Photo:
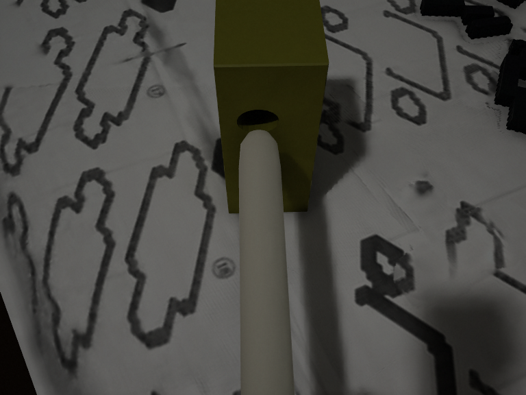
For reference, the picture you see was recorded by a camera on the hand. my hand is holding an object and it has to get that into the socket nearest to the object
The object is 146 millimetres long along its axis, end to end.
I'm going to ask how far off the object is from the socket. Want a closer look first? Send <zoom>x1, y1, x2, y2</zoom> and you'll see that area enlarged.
<zoom>140, 50, 350, 260</zoom>
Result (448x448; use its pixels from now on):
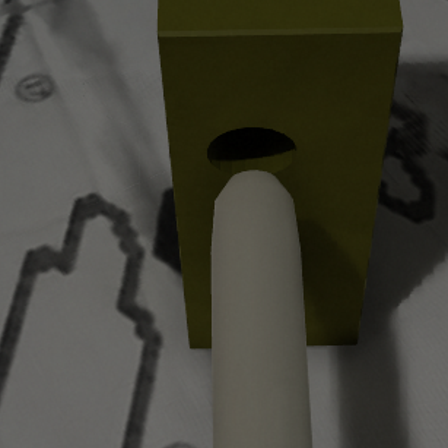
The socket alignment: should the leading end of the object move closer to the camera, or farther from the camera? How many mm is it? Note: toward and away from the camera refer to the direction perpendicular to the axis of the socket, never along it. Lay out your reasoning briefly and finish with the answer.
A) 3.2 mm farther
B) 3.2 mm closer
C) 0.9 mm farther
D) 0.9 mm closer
Leading end at [253, 182], socket at [251, 152]
Gap along the axis ≈ 8.6 mm
Pushed straight in, it lands at [251, 138]
Its miss has a component of 14.6 px closer to the camera
Scale that way ≈ 4.61 px/mm
Offset = 14.6 / 4.61 = 3.2 mm
So: A
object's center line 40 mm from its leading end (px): [262, 428]
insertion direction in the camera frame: [-0.03, -0.83, 0.56]
